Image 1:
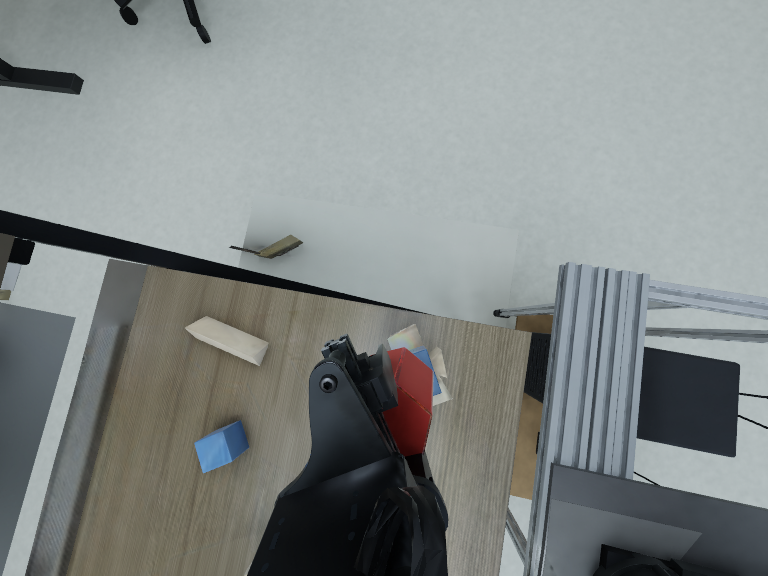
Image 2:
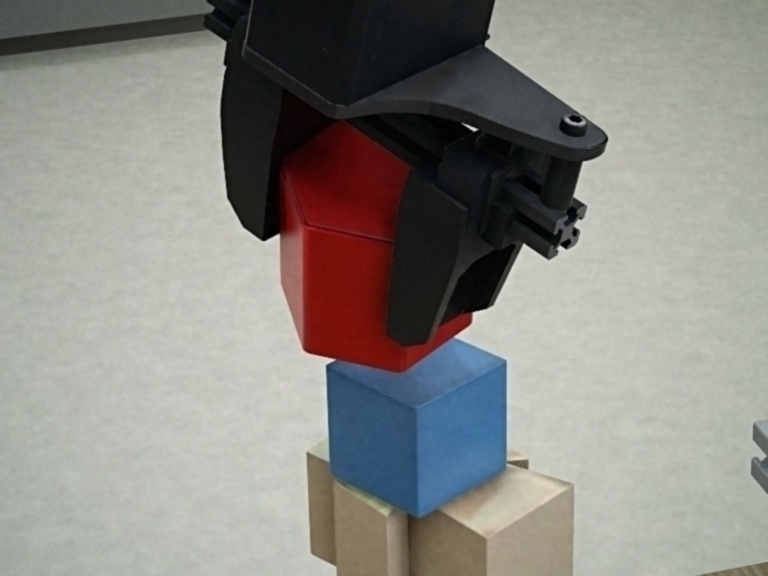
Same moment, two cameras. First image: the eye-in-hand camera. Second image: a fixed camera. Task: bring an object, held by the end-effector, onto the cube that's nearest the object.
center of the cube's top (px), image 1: [412, 378]
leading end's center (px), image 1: [398, 380]
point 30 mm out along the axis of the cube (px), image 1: [413, 388]
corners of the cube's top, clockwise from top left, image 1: [382, 363], [426, 348], [442, 393], [397, 408]
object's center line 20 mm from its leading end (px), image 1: [393, 399]
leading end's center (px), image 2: [375, 303]
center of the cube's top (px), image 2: [416, 361]
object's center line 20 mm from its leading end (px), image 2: [377, 240]
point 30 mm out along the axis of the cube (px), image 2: [413, 245]
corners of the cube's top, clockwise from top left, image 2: [323, 364], [415, 318], [509, 359], [416, 407]
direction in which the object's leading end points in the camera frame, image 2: [-0.02, 0.69, 0.72]
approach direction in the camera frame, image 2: [0.03, 0.89, 0.45]
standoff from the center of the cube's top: 16.7 mm
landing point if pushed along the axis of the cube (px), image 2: [377, 367]
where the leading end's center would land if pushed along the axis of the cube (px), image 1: [398, 374]

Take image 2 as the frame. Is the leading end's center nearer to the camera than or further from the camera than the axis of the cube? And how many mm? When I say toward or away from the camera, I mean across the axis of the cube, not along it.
2.2 mm nearer

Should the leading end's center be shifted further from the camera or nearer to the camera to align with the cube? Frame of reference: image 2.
further

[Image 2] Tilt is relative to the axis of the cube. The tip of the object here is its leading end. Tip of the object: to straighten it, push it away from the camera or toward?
Toward

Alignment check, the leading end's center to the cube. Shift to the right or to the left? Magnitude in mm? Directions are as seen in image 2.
8.9 mm right

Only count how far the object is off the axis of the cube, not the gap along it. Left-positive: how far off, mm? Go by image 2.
8.9 mm

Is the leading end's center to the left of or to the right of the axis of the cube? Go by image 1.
left

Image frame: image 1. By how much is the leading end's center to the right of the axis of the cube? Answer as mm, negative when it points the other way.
-9.0
